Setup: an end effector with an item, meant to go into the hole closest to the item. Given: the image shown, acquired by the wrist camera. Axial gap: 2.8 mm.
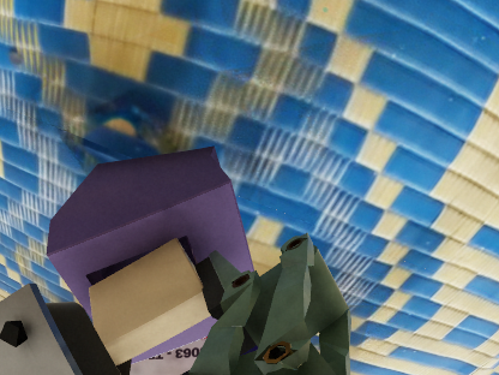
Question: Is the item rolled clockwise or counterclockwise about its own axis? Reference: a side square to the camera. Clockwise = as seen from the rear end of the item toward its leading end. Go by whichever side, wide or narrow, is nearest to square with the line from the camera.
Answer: Counterclockwise
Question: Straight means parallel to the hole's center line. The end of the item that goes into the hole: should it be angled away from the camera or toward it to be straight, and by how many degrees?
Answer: Toward the camera, 3°
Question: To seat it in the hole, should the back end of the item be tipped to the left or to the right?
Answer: left
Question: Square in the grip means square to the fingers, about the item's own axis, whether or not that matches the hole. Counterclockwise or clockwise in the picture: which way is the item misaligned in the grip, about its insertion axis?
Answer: clockwise
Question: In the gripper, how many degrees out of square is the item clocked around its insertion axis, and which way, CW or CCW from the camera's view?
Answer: 4° CW
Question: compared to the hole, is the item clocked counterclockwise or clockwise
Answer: counterclockwise
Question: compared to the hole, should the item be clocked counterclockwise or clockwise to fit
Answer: clockwise
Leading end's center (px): [155, 295]
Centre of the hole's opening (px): [153, 291]
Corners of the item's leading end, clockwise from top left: [88, 288], [176, 237], [215, 299], [138, 342]
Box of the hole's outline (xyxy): [85, 235, 213, 336]
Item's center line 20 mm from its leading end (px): [165, 322]
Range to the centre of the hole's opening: 18.5 cm
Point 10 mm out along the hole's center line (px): [157, 305]
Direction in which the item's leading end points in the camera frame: [-0.24, -0.36, 0.90]
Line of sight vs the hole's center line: 44 degrees
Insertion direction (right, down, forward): [-0.20, -0.42, 0.89]
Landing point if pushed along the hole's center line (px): [154, 291]
